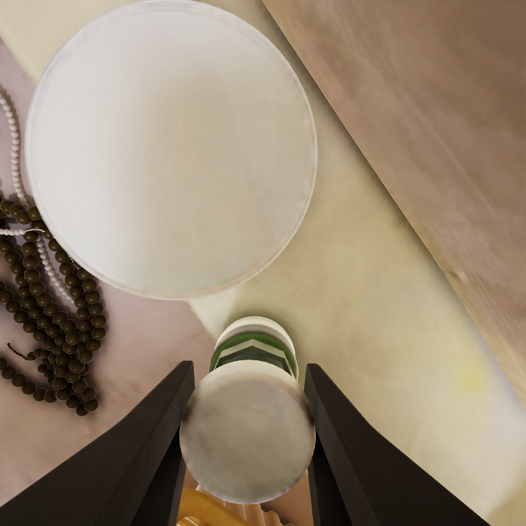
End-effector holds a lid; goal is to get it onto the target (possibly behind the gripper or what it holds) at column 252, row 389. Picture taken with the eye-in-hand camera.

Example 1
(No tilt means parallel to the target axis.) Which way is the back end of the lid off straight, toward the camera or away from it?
Toward the camera, by 4°.
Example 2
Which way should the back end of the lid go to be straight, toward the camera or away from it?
Away from the camera, by 4°.
